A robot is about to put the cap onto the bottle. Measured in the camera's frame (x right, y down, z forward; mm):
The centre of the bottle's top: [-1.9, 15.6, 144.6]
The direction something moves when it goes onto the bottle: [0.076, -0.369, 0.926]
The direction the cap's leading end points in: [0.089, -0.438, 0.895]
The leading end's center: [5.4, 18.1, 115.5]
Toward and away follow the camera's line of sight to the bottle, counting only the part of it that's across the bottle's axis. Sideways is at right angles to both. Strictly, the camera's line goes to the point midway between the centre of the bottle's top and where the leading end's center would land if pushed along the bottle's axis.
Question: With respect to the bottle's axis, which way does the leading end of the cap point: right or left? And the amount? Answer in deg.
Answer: right, 0.3°

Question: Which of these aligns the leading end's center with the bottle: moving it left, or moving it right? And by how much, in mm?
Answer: left, 8.3 mm

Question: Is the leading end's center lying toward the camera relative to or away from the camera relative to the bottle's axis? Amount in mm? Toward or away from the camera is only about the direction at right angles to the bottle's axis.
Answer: toward, 9.4 mm

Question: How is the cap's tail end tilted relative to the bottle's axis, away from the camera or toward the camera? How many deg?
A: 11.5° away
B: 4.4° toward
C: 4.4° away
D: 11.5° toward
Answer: C
